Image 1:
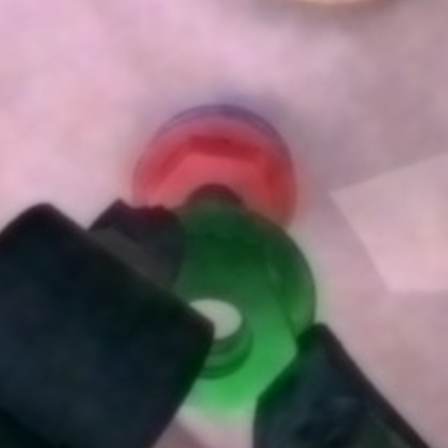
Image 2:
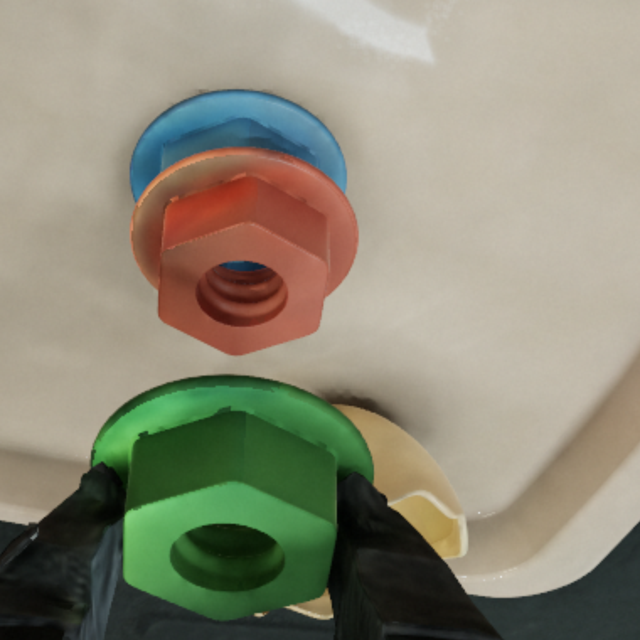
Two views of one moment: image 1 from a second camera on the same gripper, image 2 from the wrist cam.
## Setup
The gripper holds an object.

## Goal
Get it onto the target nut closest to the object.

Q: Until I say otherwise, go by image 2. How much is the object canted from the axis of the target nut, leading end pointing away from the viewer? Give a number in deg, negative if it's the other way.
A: +0.6

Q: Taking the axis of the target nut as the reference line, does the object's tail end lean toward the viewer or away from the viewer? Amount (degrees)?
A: Toward, 0.6°

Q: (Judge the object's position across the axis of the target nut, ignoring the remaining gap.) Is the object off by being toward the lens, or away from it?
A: Toward the lens, 2 mm.
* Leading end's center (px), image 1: (208, 298)
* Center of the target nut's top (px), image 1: (214, 215)
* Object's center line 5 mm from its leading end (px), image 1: (208, 313)
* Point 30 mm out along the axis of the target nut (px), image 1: (215, 282)
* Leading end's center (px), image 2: (231, 466)
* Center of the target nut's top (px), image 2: (241, 295)
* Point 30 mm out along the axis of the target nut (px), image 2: (234, 462)
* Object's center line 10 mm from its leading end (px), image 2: (228, 535)
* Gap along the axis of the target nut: 32 mm
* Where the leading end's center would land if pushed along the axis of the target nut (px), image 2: (240, 284)
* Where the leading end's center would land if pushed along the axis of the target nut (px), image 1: (209, 224)
